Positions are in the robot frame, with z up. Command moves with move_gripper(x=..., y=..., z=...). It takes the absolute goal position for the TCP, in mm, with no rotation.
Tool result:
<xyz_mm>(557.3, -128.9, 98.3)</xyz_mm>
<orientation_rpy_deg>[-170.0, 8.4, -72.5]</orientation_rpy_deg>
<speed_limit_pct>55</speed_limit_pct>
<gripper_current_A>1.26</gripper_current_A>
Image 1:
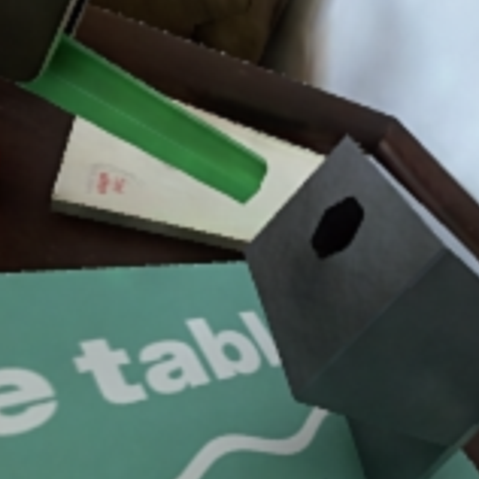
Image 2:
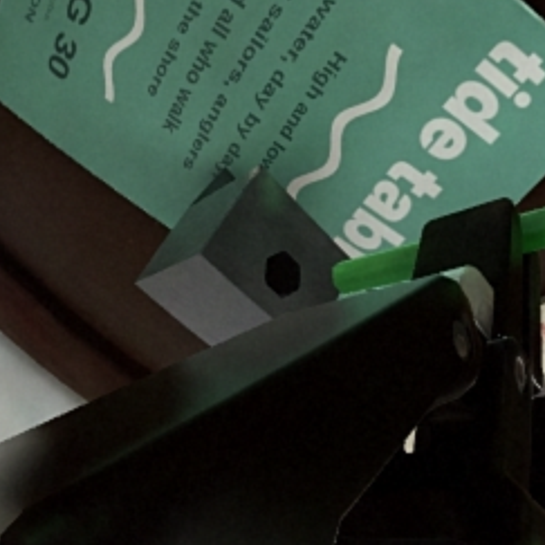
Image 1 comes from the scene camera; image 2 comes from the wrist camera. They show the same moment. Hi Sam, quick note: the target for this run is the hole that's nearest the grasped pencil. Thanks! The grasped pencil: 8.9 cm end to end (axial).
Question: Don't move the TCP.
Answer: move_gripper(x=557.3, y=-128.9, z=98.3)
